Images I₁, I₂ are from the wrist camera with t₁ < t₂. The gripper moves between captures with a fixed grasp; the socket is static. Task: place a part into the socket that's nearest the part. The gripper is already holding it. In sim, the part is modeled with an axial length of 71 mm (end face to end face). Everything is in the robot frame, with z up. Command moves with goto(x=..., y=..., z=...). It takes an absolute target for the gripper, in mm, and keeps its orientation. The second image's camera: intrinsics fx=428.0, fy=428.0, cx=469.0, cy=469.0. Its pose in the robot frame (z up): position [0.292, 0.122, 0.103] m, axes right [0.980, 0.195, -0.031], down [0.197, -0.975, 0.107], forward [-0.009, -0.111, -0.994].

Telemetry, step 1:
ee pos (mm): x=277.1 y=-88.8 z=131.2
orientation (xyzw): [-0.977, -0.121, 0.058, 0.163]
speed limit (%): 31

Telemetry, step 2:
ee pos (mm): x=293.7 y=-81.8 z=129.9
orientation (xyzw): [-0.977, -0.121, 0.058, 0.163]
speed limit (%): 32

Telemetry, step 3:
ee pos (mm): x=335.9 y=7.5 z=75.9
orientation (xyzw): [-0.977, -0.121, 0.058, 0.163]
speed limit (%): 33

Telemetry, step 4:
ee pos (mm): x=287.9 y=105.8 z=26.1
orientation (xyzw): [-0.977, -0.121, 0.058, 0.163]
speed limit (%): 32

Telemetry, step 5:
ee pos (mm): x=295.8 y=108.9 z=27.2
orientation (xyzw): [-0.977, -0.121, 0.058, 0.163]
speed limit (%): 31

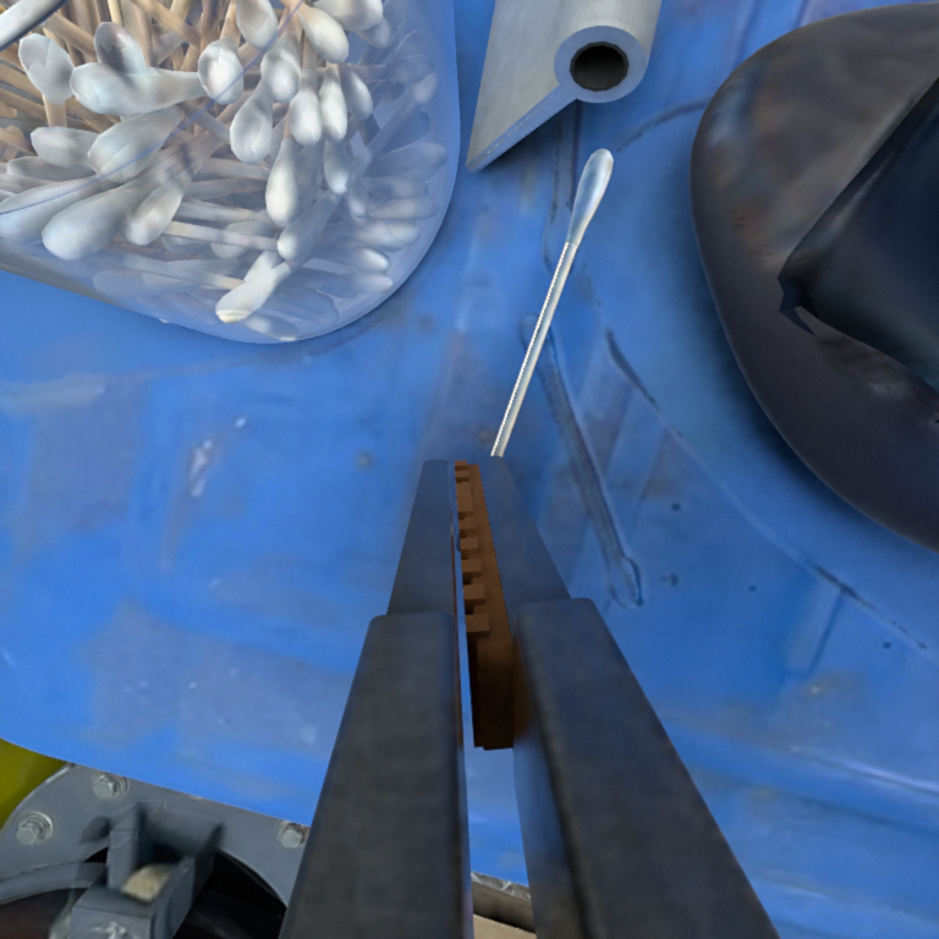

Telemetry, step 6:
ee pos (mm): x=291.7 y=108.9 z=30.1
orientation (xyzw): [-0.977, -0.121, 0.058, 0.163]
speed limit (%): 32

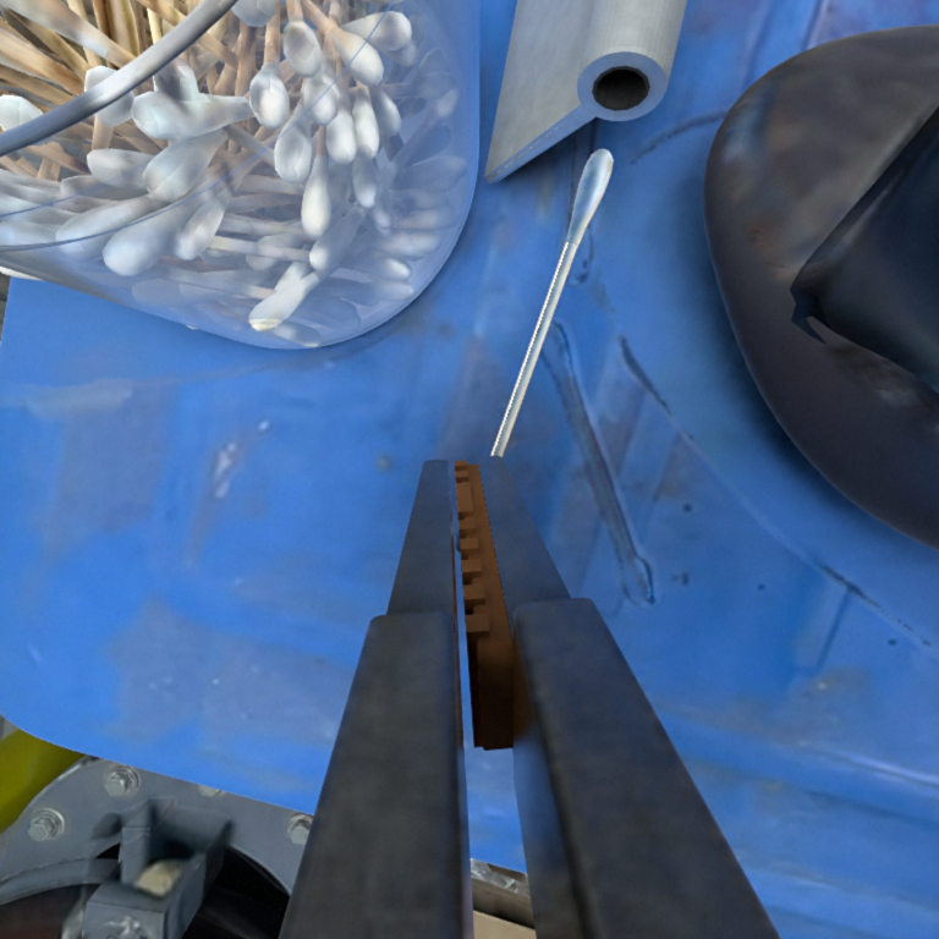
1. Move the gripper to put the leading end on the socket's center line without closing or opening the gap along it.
goto(x=291.3, y=108.9, z=35.0)
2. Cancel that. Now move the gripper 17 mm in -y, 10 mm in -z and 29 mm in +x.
goto(x=320.7, y=91.9, z=20.1)
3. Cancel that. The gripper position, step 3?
x=335.9 y=7.5 z=75.9
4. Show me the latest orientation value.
[-0.977, -0.121, 0.058, 0.163]
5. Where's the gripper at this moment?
x=291.7 y=108.9 z=30.1
